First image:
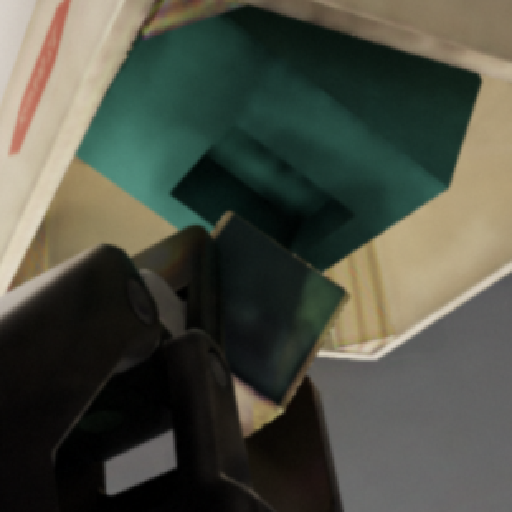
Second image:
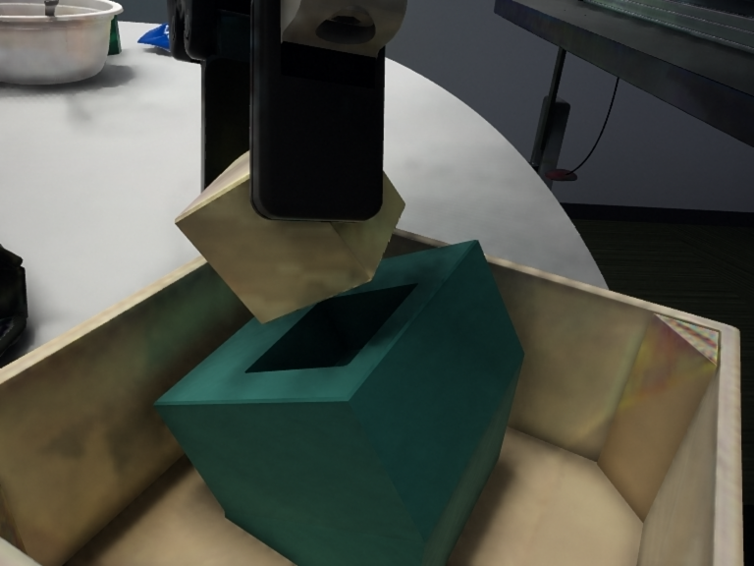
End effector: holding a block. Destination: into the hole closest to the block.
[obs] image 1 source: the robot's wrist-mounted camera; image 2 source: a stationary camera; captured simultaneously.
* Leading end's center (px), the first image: (269, 277)
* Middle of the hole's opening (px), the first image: (257, 203)
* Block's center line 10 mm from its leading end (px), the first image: (245, 313)
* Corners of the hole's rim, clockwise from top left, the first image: (232, 121), (356, 215), (277, 272), (168, 193)
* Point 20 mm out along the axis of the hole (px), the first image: (221, 270)
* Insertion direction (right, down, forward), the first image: [0.39, -0.68, 0.63]
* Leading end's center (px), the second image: (337, 263)
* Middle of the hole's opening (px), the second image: (332, 327)
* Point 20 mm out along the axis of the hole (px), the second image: (292, 251)
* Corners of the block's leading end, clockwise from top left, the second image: (310, 250), (407, 204), (373, 281), (261, 327)
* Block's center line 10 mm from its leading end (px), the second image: (309, 227)
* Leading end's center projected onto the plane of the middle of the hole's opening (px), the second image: (365, 321)
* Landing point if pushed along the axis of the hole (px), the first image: (293, 227)
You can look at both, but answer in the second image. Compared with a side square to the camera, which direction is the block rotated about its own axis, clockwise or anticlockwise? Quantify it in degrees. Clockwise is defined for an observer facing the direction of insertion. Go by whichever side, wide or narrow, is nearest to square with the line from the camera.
36° clockwise
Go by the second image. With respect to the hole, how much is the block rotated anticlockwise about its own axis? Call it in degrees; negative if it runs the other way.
11
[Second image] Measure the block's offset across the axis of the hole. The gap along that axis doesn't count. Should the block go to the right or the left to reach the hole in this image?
The left
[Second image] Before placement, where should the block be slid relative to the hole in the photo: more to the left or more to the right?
It should be slid more to the left.
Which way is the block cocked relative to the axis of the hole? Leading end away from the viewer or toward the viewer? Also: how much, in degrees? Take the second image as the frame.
3° away
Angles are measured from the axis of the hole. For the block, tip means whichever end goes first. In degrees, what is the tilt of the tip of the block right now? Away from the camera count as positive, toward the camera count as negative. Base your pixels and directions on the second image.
+3°
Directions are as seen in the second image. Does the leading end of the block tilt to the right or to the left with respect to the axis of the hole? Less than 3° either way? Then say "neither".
Right
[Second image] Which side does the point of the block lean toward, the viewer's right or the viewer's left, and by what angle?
The viewer's right, 10°
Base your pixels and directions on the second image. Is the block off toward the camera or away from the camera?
toward the camera
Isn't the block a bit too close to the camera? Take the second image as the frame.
Yes
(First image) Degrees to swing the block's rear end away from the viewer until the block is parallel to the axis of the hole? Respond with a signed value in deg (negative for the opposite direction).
-8
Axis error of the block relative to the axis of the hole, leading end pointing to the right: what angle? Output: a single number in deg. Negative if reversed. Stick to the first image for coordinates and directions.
7
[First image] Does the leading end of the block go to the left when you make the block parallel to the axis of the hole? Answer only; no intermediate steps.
Yes
